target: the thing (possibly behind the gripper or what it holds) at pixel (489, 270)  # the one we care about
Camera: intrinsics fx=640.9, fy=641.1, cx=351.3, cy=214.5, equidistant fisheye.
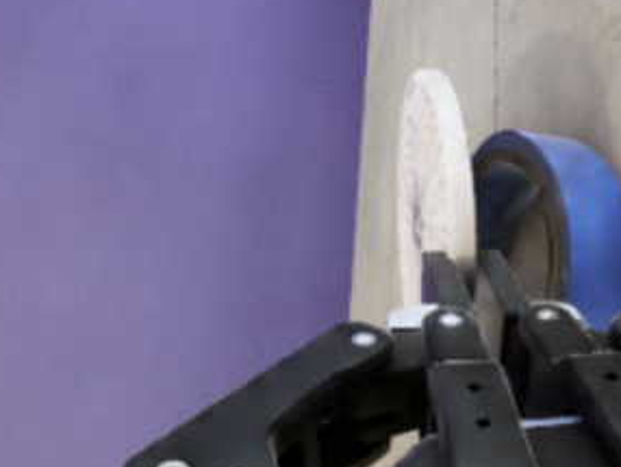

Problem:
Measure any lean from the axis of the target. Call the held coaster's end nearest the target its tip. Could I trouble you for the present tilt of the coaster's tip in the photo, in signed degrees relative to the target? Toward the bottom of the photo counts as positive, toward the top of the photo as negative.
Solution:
-8°
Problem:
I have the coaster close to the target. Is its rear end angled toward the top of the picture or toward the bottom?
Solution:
Bottom
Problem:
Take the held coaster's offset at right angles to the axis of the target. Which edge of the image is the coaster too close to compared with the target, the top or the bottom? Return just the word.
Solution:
top
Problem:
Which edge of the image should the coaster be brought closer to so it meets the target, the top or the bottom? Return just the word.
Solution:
bottom
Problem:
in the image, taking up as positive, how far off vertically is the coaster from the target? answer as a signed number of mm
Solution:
+13.1 mm
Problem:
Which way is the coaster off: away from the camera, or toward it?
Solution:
away
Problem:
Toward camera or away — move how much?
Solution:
4.3 mm toward the camera.
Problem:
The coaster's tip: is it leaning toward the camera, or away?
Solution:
toward
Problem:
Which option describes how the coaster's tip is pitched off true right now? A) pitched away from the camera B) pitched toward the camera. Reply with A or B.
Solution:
B
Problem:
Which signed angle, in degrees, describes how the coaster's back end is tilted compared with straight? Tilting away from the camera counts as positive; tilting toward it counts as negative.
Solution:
+12°
